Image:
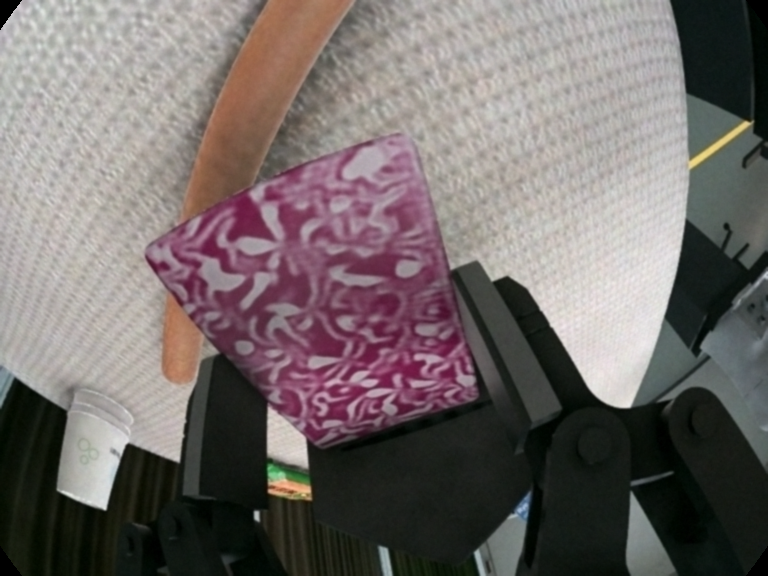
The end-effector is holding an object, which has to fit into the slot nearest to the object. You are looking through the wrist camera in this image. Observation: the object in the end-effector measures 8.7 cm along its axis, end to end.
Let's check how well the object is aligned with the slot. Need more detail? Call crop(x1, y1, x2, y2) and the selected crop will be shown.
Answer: crop(170, 80, 590, 500)
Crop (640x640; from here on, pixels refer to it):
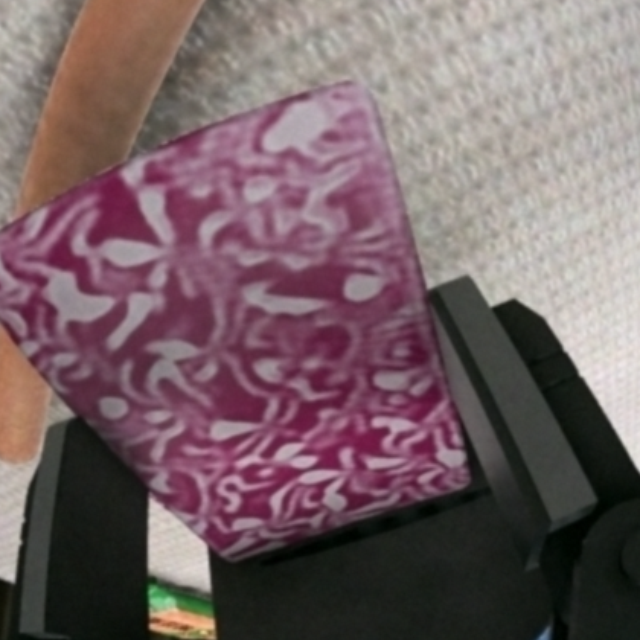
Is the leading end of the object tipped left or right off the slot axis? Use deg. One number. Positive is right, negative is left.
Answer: 2
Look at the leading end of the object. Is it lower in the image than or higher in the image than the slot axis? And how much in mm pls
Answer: 0.3 mm lower
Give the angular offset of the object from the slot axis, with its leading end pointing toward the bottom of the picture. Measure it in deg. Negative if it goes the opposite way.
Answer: 5
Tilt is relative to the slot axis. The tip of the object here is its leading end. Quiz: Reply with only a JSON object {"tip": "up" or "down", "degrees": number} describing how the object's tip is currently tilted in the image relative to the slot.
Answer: {"tip": "down", "degrees": 5}
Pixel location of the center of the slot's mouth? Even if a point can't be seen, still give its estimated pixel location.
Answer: (378, 527)
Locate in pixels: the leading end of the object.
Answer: (348, 527)
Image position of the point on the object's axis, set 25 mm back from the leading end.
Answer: (307, 471)
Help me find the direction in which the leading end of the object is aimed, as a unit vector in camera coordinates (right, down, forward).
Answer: [0.34, 0.73, 0.59]
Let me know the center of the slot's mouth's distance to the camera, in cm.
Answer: 11.3 cm
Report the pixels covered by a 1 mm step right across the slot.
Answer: 4.4
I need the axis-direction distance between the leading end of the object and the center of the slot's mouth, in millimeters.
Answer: 3.2
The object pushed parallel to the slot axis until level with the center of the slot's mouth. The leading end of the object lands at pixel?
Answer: (352, 531)
